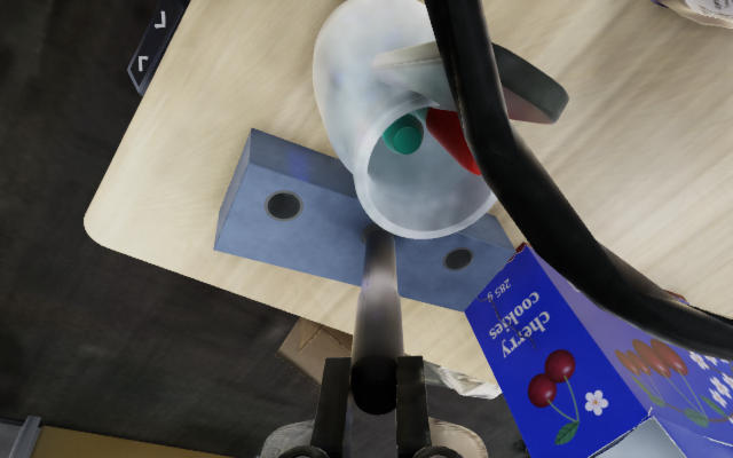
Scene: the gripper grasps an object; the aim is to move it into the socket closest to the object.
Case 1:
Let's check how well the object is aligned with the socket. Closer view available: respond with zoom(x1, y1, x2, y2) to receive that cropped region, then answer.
zoom(300, 190, 480, 370)
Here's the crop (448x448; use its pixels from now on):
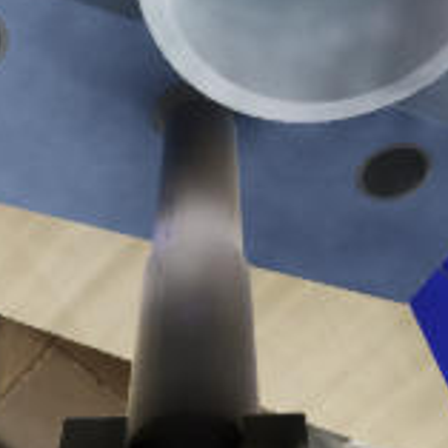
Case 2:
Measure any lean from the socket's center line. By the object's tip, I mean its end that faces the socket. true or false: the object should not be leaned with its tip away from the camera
true
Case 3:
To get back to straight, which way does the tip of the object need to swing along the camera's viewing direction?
Toward the camera
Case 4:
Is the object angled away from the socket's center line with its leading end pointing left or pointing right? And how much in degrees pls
Right, 5.7 degrees
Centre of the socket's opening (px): (195, 112)
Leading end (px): (199, 129)
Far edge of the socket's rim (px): (202, 138)
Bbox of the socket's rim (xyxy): [159, 83, 231, 139]
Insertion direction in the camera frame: [-0.15, -0.63, 0.76]
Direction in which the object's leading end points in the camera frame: [0.04, -0.34, 0.94]
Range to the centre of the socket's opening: 24.6 cm
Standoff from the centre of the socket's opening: 5.5 mm
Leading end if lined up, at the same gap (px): (200, 129)
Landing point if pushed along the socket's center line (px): (195, 112)
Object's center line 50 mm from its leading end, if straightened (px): (248, 315)
